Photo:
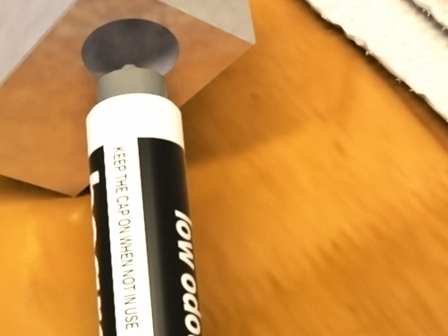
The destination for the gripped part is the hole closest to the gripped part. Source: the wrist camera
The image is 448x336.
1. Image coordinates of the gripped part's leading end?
(129, 65)
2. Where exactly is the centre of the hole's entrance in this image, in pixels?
(130, 53)
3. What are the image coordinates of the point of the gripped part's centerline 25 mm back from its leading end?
(139, 184)
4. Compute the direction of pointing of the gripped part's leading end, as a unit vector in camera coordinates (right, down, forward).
[-0.08, -0.92, 0.38]
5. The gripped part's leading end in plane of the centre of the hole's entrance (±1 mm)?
yes
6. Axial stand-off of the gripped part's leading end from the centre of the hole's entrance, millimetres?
0.4 mm
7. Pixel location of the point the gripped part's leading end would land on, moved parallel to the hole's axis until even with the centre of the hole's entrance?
(129, 63)
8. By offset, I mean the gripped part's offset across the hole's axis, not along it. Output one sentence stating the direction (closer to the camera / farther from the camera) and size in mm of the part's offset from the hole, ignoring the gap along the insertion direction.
The part is 3.1 mm farther from the camera.
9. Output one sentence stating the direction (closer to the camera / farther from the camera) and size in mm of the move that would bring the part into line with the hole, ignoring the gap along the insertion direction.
Move it 3.1 mm closer to the camera.
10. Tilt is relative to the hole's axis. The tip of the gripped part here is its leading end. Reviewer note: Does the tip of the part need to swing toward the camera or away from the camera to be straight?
The tip needs to swing 11° away from the camera.
